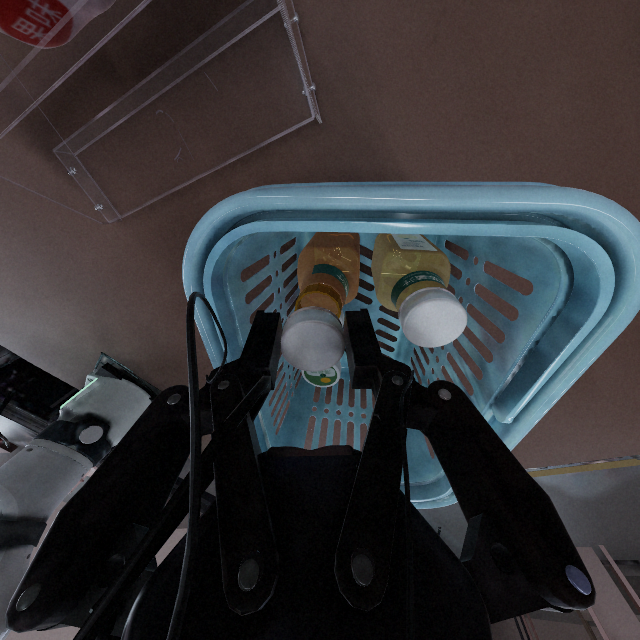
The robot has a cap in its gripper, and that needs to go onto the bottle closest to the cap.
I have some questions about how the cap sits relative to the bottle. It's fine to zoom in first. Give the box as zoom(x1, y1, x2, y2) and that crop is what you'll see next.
zoom(270, 260, 370, 360)
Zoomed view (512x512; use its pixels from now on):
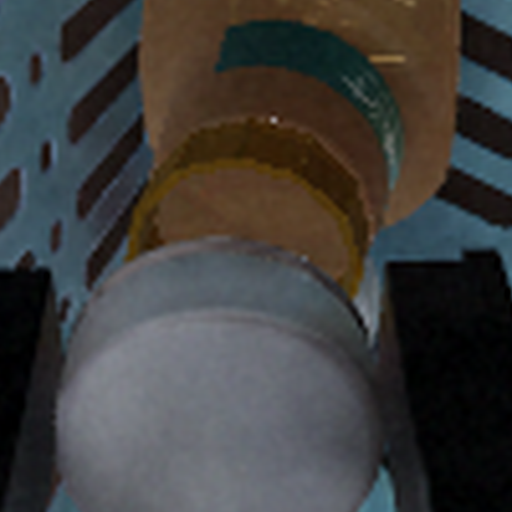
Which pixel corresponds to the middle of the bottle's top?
(242, 267)
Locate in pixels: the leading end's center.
(220, 371)
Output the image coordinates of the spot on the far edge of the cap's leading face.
(186, 485)
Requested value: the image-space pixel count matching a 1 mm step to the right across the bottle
7.3
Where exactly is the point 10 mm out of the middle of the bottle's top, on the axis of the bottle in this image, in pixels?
(230, 306)
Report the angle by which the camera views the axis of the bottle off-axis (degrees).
32°
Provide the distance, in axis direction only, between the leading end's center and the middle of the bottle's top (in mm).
16.0 mm
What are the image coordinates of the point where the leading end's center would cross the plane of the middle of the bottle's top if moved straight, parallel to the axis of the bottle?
(240, 304)
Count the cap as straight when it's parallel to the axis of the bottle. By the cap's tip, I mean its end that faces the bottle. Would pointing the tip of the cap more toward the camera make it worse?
No
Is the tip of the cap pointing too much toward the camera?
No
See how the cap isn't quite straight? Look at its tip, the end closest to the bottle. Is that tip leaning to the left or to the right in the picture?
Left
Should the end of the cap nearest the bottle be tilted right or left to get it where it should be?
right
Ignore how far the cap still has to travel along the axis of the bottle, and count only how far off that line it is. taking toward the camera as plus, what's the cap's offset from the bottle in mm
-5.8 mm
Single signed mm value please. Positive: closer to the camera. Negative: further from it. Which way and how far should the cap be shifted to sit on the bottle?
5.8
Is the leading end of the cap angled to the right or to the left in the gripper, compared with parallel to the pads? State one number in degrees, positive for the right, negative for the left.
0
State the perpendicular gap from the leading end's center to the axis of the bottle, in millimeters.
6.0 mm
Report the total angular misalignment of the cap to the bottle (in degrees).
10°
